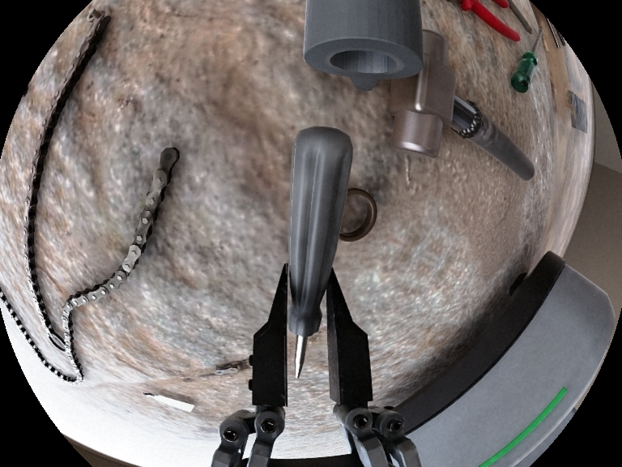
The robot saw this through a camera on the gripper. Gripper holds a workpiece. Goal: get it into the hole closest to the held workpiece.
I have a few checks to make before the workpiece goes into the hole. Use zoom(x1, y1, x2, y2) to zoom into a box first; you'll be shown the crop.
zoom(160, 10, 500, 350)
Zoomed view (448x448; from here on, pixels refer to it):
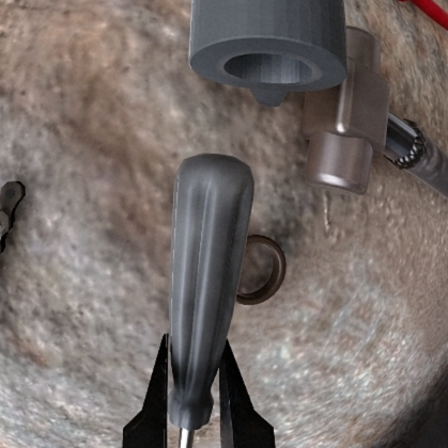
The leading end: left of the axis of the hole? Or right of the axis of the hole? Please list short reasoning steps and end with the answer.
Leading end at (217,155), hole at (268,70)
Gap along the axis ≈ 27.9 mm
Pushed straight in, it lands at (221,60)
Its miss has a component of 46.9 px left
Scale that way ≈ 3.65 px/mm
Offset = 46.9 / 3.65 = 12.8 mm
=> Left
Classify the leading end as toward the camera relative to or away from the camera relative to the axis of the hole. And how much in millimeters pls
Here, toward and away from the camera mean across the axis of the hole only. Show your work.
Leading end at (217,155), hole at (268,70)
Gap along the axis ≈ 27.9 mm
Pushed straight in, it lands at (221,60)
Its miss has a component of 7.0 px toward the camera
Scale that way ≈ 1.2 px/mm
Offset = 7.0 / 1.2 = 5.8 mm
=> Toward, 5.8 mm
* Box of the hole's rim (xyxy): [223, 53, 313, 83]
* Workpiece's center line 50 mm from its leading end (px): (199,324)
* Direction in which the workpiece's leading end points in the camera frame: [0.10, -0.92, -0.37]
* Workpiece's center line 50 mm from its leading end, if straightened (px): (208,322)
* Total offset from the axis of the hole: 14.1 mm
